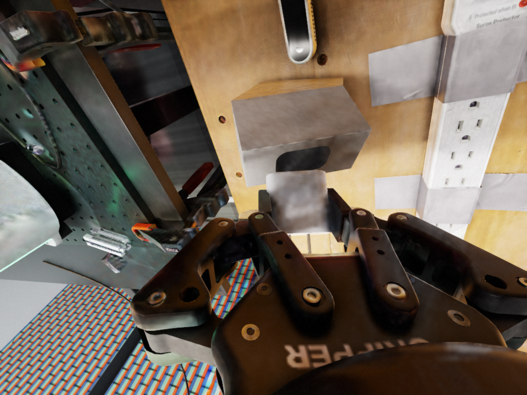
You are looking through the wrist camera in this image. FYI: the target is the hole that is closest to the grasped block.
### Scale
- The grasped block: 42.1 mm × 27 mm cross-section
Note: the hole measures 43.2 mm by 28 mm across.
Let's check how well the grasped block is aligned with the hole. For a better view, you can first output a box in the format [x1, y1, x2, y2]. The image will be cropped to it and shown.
[200, 130, 370, 300]
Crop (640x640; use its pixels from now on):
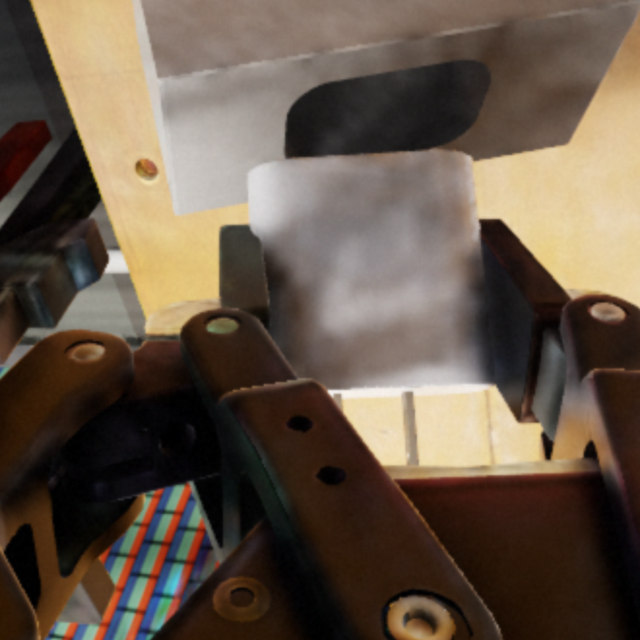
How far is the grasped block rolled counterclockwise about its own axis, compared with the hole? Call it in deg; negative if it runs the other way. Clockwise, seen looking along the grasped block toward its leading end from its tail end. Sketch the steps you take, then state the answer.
Across its leading end, its midline runs from (249, 183) to (467, 170)
Matched to the hole, that would run from (248, 179) to (464, 174)
So it's rolled about 6° counterclockwise
Answer: 6
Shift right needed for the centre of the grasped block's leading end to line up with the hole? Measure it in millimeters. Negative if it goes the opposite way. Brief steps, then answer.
Leading end at (357, 177), hole at (385, 117)
Gap along the axis ≈ 15.7 mm
Pushed straight in, it lands at (335, 115)
Its miss has a component of 46.3 px left
Scale that way ≈ 4.96 px/mm
Offset = 46.3 / 4.96 = 9.3 mm
Answer: 9.3
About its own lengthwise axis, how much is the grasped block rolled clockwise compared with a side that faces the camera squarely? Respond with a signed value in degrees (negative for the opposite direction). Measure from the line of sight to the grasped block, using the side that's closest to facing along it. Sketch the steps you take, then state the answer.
Across its leading end, its midline runs from (249, 183) to (467, 170)
Square to the camera, that would run from (249, 185) to (468, 168)
So it's rolled about 4° clockwise
Answer: 4
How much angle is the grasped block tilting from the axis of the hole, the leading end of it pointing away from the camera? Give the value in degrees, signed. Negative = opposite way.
-14
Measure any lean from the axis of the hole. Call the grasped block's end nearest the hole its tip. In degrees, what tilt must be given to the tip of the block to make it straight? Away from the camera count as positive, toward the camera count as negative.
+14°
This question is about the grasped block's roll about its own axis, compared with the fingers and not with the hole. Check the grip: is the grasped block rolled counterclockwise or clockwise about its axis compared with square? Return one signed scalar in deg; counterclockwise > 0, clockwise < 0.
6
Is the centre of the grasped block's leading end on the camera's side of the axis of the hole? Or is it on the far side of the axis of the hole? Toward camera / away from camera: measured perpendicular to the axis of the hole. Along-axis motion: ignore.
camera's side
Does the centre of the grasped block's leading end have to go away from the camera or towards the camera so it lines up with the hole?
away
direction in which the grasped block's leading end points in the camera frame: [-0.03, -0.97, 0.22]
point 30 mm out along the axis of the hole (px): (432, 237)
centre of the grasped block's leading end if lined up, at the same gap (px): (409, 177)
